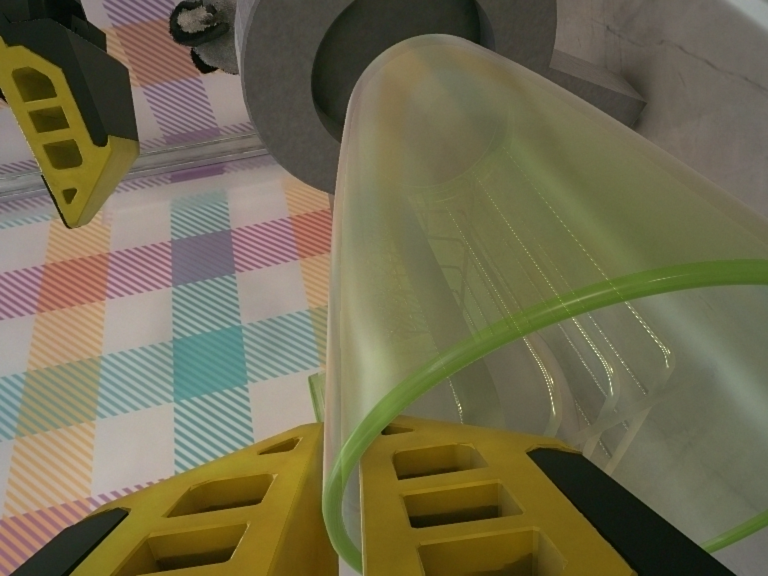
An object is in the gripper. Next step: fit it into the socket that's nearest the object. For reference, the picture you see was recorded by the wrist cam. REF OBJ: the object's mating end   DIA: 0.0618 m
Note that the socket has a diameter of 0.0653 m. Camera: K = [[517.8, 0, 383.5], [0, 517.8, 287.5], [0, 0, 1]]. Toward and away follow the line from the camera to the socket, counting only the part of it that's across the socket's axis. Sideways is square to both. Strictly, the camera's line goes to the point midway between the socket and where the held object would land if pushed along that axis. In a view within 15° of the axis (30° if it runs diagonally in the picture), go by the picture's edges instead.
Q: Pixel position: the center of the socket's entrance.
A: [405, 80]

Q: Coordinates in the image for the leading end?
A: [427, 121]

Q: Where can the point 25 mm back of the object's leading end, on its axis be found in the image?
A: [443, 152]

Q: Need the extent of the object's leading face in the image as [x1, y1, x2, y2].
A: [346, 33, 508, 194]

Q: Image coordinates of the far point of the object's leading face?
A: [459, 184]

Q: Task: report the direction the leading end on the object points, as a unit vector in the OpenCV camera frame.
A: [-0.13, -0.64, 0.76]

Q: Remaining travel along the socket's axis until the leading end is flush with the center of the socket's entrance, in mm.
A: 9.0 mm

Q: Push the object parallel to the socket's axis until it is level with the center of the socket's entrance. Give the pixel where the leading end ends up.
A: [420, 107]

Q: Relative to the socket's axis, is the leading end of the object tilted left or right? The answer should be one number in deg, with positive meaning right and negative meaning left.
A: 0.4

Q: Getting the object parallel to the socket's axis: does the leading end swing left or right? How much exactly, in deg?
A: 0.4° left

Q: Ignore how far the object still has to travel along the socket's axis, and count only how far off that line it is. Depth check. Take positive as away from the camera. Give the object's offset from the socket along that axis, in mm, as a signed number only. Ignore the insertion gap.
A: +13.1

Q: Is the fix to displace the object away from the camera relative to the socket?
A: No

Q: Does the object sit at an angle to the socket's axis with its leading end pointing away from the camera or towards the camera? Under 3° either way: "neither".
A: away
